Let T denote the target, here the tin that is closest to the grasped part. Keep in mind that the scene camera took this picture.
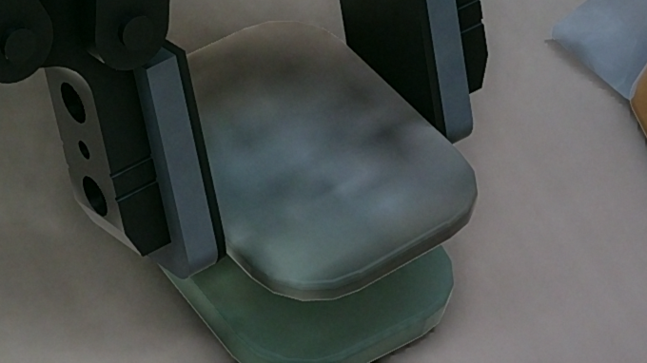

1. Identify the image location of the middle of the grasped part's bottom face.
[297, 163]
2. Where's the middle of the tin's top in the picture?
[283, 215]
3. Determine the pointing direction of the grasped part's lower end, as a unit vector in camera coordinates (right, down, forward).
[0.01, 0.72, 0.69]
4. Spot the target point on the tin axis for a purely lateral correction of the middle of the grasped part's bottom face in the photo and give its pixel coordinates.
[297, 160]
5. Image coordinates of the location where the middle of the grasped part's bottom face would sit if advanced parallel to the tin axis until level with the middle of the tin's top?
[282, 219]
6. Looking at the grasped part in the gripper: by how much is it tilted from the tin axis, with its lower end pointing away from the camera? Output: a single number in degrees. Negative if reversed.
-2
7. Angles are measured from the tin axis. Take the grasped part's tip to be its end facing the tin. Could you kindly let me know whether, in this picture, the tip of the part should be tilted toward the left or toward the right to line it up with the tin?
The tip should be tilted toward the left.
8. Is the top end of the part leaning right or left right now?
Left
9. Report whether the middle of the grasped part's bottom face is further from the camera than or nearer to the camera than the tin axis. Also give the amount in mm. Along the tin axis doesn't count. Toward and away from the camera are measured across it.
nearer, 1 mm
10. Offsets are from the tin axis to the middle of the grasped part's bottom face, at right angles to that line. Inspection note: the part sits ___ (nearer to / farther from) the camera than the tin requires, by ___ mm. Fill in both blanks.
Nearer to, 1 mm
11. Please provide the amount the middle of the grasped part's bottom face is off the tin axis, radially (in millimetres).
1 mm
